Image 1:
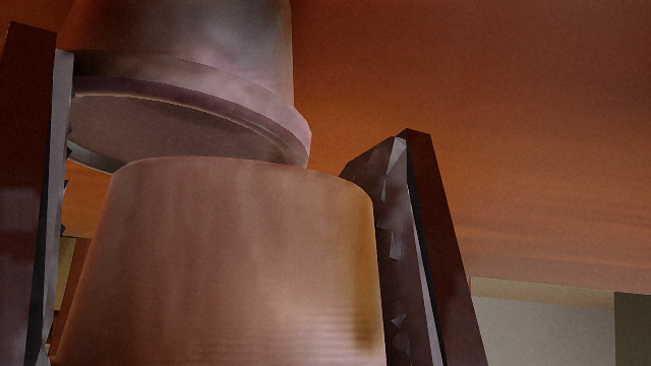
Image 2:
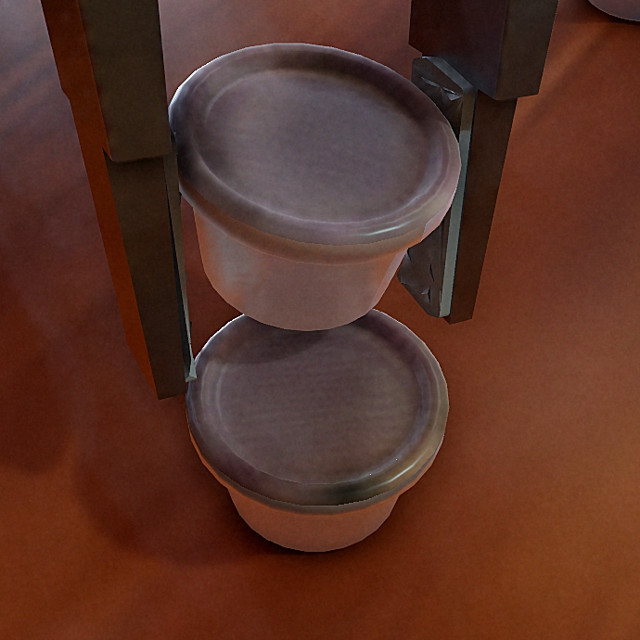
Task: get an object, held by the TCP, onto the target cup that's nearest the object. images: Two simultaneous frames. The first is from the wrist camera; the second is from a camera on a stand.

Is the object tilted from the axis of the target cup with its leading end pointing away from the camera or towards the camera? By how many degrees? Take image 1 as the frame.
6 degrees towards
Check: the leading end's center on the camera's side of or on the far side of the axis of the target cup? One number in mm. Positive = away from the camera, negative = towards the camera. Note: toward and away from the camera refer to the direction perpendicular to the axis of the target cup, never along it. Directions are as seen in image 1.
-16.6
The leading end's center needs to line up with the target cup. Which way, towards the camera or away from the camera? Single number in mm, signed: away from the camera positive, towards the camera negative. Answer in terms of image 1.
16.6
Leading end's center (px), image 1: (245,185)
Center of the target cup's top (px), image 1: (163,149)
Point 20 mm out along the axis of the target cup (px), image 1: (136,290)
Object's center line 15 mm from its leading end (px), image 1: (231,314)
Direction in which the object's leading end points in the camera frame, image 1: [0.08, -0.98, 0.20]
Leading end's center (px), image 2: (296,261)
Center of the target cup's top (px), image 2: (318,389)
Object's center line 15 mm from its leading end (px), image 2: (308,190)
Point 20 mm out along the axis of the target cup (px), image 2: (322,299)
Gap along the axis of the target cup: 8.2 mm
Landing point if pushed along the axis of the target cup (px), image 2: (295,297)
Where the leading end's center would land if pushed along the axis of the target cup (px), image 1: (254,122)
